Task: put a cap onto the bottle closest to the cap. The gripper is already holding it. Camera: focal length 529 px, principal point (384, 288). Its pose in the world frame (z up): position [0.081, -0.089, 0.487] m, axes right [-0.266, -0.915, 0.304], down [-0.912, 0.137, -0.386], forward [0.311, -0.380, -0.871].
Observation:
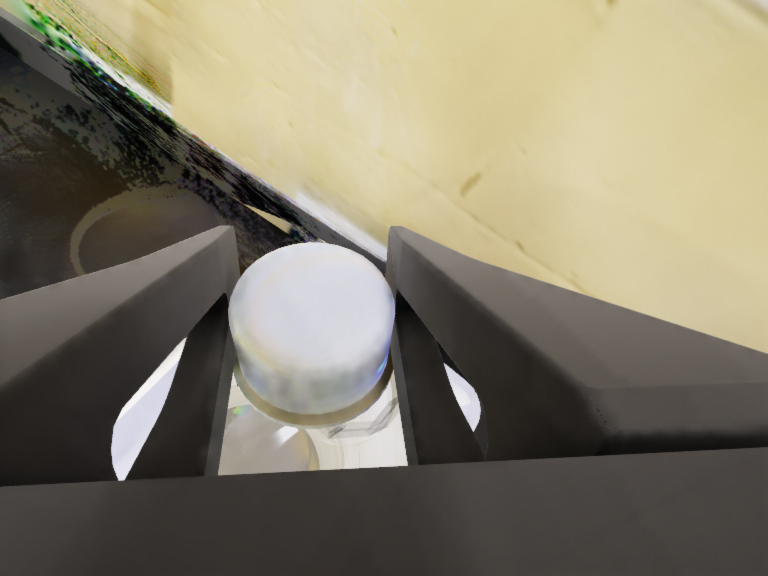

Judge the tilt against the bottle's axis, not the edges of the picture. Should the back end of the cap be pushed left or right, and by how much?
Right, 12°
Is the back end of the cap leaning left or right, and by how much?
Left, 12°
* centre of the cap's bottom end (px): (314, 353)
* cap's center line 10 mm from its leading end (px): (313, 325)
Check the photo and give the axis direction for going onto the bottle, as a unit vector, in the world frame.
[0.00, 0.00, -1.00]
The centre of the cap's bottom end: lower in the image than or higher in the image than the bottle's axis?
higher
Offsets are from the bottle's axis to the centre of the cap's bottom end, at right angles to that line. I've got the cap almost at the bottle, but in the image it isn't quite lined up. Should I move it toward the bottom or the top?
bottom
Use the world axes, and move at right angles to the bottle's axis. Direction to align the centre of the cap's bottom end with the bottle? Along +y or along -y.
-y
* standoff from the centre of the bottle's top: 6 mm
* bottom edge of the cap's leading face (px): (309, 429)
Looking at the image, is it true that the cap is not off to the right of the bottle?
Yes
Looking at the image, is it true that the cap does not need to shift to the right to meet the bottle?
No
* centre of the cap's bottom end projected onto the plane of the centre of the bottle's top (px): (309, 361)
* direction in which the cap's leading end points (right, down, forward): [-0.08, 0.63, 0.77]
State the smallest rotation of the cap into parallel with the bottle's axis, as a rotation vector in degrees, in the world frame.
[8, -18, 0]
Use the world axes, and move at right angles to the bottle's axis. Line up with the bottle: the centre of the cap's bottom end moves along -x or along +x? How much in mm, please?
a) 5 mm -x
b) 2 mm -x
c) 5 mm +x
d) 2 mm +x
a
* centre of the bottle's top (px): (360, 372)
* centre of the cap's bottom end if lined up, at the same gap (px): (368, 365)
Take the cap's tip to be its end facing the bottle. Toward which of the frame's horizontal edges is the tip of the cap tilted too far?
Toward the bottom edge
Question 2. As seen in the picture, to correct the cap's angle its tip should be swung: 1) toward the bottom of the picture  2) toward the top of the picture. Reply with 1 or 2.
2
